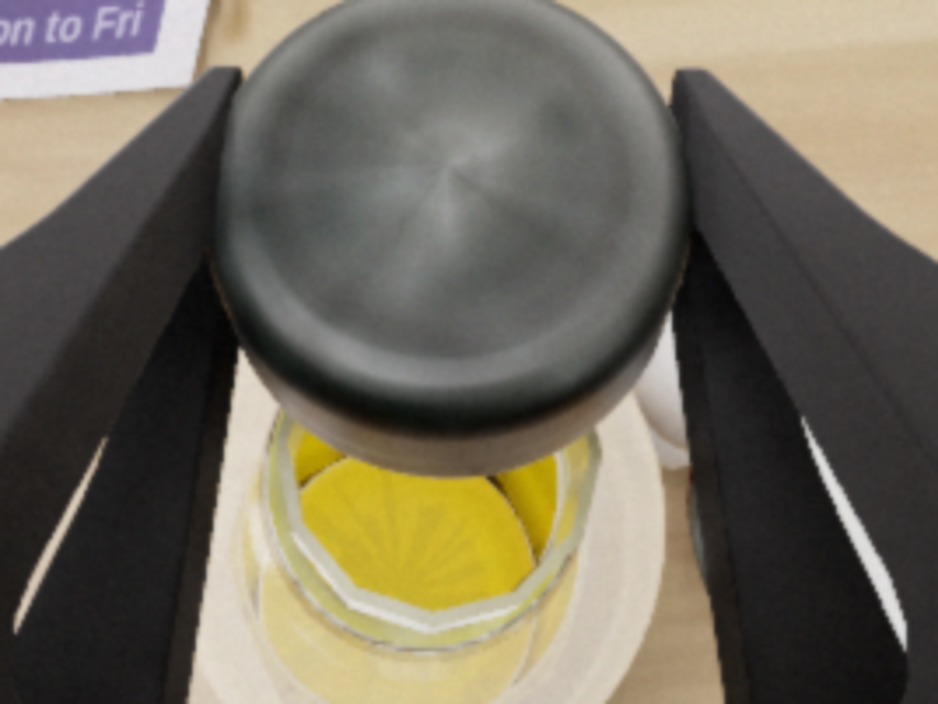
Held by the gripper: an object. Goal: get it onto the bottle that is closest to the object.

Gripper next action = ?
Tilt the object's tail end 4° right and 4° toward the bottom of the picture, pivoting on its bottom. Shift the object 1 mm right and 13 mm toward the bottom of the picture. Then guide it straight on.
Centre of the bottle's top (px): (439, 446)
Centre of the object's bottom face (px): (449, 250)
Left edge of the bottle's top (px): (274, 444)
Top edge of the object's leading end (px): (450, 58)

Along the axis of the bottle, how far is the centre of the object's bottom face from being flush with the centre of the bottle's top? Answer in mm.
Unclear from nearly end-on: about 19 to 35 mm. A side view would settle it.
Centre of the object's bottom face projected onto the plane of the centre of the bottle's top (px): (434, 331)
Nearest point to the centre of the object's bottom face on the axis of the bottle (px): (455, 387)
